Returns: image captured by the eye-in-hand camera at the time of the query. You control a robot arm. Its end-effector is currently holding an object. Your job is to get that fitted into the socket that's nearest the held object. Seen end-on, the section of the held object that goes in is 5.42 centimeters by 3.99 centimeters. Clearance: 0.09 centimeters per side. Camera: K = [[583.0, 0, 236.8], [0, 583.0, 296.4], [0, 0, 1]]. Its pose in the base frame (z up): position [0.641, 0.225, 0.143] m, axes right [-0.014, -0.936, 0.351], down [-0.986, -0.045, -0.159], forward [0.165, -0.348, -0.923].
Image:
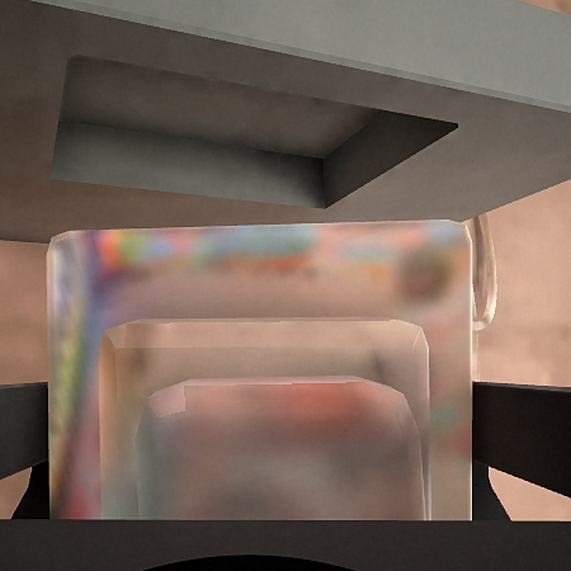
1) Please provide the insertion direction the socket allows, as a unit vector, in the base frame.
[1.00, 0.00, 0.00]

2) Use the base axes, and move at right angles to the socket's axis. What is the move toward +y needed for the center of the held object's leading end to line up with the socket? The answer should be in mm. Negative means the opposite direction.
3

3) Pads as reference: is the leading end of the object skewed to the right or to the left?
Left

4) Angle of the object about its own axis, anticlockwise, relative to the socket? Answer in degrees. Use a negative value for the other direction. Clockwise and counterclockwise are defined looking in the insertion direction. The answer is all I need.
22

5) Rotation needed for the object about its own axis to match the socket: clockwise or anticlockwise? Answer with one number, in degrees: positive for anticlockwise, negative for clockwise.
-22

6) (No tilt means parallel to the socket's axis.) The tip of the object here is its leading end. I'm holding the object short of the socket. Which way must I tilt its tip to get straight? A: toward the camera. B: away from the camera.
B

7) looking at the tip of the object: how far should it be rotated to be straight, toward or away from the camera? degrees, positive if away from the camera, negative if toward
+10°

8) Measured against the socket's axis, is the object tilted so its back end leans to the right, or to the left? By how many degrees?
1° right

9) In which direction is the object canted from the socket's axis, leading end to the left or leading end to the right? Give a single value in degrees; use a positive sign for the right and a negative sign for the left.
-1

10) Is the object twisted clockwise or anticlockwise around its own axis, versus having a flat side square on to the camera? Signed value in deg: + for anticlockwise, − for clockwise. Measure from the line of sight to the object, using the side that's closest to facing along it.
-1

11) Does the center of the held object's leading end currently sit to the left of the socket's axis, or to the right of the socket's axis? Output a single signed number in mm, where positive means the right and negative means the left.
3

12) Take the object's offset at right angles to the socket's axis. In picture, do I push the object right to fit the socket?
No
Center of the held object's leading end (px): (255, 237)
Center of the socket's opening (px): (235, 154)
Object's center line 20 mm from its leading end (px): (259, 363)
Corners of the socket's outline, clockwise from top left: (68, 52), (463, 124), (325, 209), (49, 179)
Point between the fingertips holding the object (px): (256, 417)
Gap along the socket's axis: 14 mm
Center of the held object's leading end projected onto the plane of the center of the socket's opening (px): (253, 153)
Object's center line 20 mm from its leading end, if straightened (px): (257, 364)
